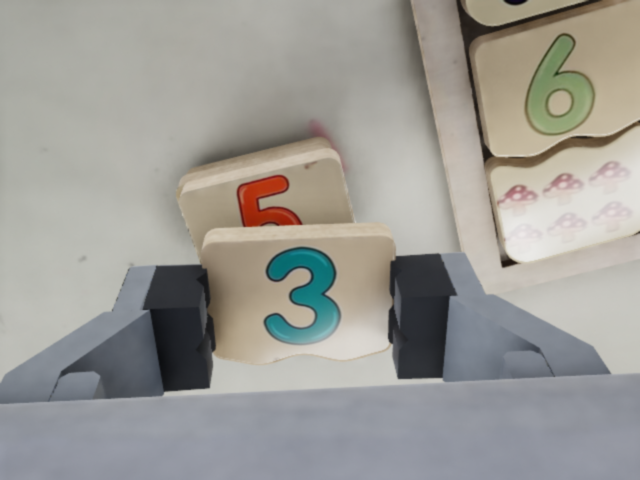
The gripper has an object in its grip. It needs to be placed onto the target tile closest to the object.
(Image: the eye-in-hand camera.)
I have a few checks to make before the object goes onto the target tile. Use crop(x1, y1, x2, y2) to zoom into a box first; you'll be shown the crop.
crop(170, 100, 530, 460)
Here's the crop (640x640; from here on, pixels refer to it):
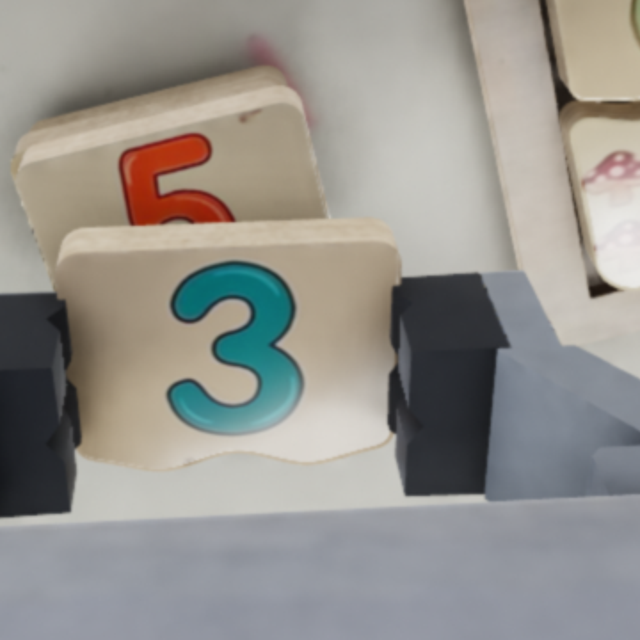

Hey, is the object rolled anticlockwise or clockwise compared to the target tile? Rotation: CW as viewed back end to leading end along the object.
clockwise

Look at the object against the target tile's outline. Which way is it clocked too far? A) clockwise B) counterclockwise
A

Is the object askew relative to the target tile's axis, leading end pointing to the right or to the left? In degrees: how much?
left, 1 deg

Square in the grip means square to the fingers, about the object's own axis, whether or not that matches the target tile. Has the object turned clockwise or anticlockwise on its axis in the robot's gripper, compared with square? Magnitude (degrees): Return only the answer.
0 deg
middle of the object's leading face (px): (231, 335)
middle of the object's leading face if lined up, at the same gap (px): (180, 315)
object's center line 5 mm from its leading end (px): (232, 359)
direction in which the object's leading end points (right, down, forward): [-0.05, -0.47, 0.88]

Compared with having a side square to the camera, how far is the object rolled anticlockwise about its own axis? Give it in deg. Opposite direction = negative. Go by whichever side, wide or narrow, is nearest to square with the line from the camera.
0
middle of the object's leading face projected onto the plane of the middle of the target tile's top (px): (229, 254)
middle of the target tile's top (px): (184, 235)

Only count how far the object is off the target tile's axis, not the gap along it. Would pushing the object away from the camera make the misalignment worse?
Yes

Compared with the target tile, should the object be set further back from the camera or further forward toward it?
Further forward

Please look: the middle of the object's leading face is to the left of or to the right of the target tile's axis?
right

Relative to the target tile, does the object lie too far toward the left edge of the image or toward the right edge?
It lies too far toward the right edge.
